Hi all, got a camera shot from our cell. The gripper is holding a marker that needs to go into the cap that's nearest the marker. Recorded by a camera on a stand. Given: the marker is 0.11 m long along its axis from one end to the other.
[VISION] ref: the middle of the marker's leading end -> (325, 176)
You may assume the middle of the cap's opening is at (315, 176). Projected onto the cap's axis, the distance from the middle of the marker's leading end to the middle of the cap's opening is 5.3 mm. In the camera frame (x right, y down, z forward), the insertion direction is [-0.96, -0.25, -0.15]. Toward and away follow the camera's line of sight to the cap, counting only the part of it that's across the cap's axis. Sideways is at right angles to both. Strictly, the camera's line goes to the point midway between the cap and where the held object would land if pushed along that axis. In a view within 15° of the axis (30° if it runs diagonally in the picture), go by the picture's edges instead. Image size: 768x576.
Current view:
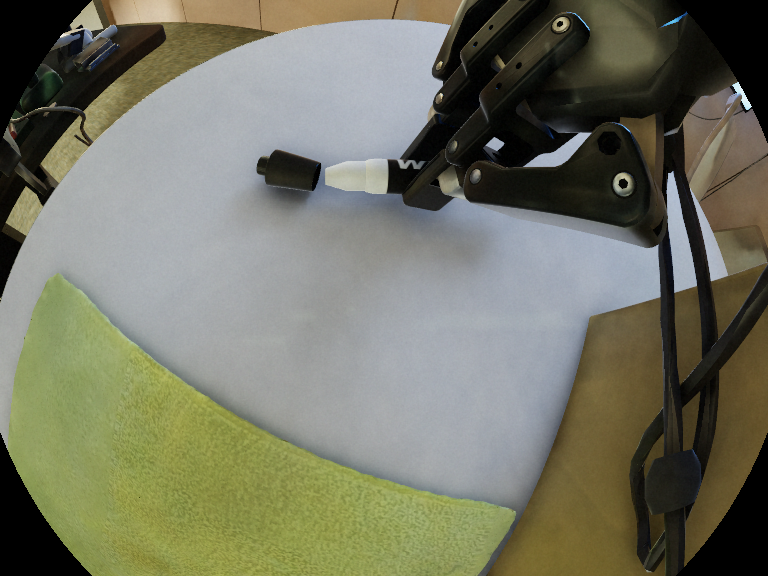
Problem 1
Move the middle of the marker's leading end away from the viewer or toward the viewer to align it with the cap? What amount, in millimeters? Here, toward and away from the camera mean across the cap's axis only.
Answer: Unclear from this view: somewhere between 3.0 mm toward and 9.0 mm away. A closer look or another angle would help.
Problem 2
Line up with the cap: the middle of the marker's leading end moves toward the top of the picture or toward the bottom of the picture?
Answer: down
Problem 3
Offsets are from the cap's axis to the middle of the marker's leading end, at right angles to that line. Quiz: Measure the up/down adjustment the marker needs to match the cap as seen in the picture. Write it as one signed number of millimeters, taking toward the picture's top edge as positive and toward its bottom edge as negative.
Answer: -1.4 mm
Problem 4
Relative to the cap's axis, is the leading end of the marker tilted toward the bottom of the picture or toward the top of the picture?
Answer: down
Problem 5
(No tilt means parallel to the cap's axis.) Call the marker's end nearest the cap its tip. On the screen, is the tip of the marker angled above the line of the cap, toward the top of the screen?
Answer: No
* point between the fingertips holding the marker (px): (417, 185)
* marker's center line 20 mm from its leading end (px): (367, 176)
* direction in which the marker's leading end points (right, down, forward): [-0.99, 0.02, -0.12]
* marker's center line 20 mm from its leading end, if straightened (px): (366, 187)
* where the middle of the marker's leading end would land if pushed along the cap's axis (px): (315, 173)
